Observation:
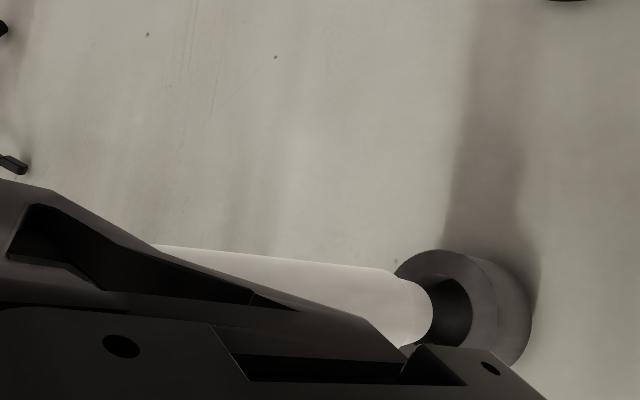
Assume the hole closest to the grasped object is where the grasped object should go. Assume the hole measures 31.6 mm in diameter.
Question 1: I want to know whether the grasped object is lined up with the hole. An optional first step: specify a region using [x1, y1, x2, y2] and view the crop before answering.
[320, 220, 500, 400]
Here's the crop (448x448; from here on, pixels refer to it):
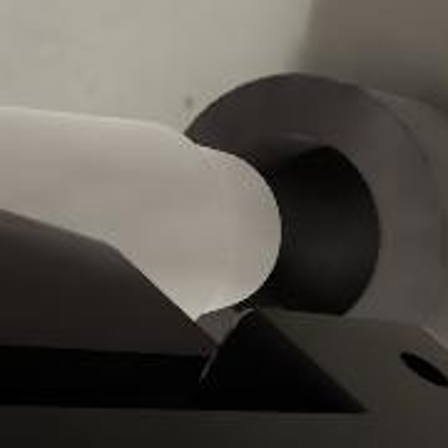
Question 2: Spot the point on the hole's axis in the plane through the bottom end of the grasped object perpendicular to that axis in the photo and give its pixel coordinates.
x=247, y=229
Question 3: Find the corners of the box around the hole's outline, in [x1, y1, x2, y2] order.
[202, 135, 380, 333]
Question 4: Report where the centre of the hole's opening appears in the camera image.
x=287, y=233
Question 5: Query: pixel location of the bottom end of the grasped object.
x=214, y=228
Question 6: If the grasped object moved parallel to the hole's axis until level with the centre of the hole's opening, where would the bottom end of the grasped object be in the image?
x=255, y=232
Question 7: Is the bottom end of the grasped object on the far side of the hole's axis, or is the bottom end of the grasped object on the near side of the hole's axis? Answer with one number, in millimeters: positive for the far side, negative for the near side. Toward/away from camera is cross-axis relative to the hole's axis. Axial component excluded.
5.8
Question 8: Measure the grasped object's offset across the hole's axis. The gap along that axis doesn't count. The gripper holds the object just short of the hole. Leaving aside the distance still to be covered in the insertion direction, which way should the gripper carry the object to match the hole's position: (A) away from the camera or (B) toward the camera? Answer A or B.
B
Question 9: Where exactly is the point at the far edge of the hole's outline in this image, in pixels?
x=202, y=224
